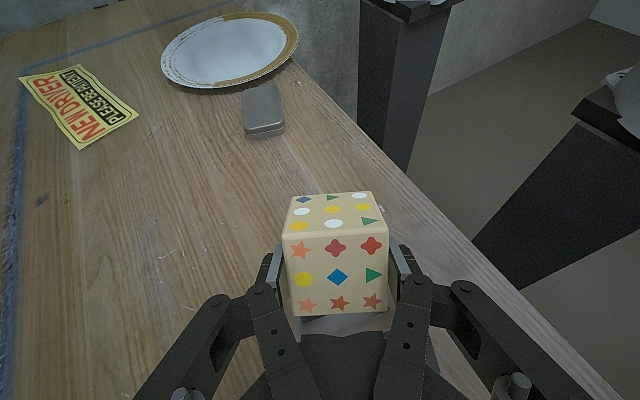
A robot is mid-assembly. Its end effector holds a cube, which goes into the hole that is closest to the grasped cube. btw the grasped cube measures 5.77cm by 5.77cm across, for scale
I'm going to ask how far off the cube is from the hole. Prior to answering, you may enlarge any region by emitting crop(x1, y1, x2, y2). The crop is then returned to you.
crop(250, 170, 480, 400)
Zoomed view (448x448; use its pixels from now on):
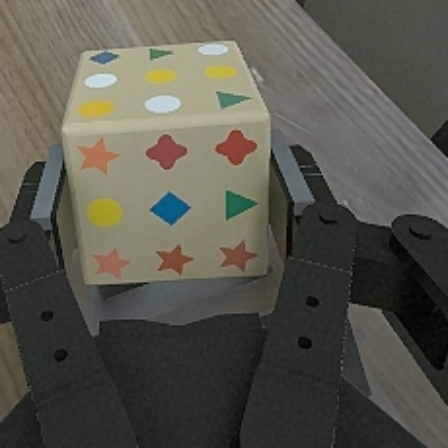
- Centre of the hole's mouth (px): (170, 267)
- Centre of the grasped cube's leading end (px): (170, 222)
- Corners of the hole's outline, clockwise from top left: (90, 263), (224, 216), (276, 272), (94, 339)
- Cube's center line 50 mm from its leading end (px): (161, 97)
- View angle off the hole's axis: 66.7 degrees
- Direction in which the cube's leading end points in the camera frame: [0.08, 0.92, 0.38]
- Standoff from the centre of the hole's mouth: 16.1 mm
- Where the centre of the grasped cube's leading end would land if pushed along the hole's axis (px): (183, 264)
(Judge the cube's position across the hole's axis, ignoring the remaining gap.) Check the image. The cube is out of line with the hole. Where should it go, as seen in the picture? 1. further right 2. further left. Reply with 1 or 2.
2
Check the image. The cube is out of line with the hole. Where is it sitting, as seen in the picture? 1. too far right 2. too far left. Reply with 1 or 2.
1
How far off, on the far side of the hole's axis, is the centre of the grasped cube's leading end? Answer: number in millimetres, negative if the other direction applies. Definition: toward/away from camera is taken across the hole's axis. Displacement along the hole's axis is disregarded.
-1.3
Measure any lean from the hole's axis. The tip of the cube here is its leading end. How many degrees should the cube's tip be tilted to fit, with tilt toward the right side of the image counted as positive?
10.3°
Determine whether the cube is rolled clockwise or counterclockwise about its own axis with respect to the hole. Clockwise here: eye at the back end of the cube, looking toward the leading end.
Clockwise
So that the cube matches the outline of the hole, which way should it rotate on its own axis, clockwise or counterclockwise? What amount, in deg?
Counterclockwise, 10.9 degrees
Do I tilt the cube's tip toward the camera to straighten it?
Yes.
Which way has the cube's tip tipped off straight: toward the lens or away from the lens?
Away from the lens, by 21.5°.
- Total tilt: 23.8 degrees
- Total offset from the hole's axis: 5.0 mm
